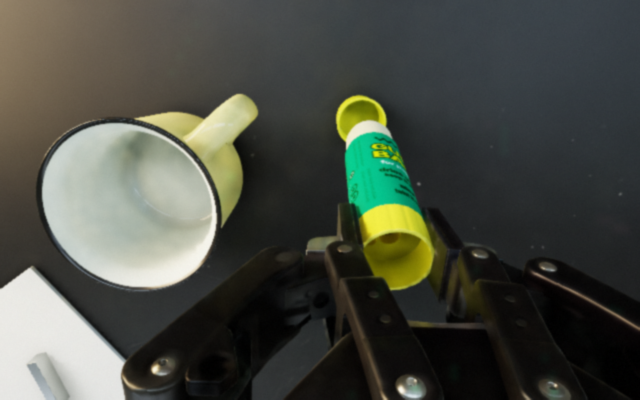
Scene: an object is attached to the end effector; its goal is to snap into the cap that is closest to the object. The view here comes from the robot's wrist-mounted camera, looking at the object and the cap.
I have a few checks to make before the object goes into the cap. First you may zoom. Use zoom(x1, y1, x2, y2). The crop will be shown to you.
zoom(260, 50, 450, 240)
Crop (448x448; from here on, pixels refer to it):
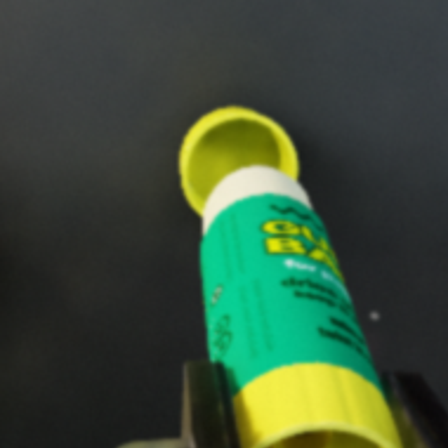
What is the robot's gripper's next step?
Swing the object's tail end 15° toward the top of the picture, pivoting on its leading end. Shift the object 3.3 mm to the left and 8.5 mm toward the top of the picture. Then guide it straight in.
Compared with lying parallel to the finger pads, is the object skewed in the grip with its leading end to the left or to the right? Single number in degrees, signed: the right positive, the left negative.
0
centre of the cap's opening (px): (239, 172)
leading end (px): (254, 211)
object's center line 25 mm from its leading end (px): (264, 255)
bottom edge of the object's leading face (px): (252, 255)
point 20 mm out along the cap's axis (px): (245, 181)
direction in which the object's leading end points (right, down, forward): [0.01, -0.53, 0.85]
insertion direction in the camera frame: [0.02, -0.30, 0.95]
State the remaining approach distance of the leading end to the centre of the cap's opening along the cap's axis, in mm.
Hard to tell from nearly end-on: about 5 to 32 mm. A side view would help.
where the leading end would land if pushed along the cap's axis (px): (250, 204)
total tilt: 15°
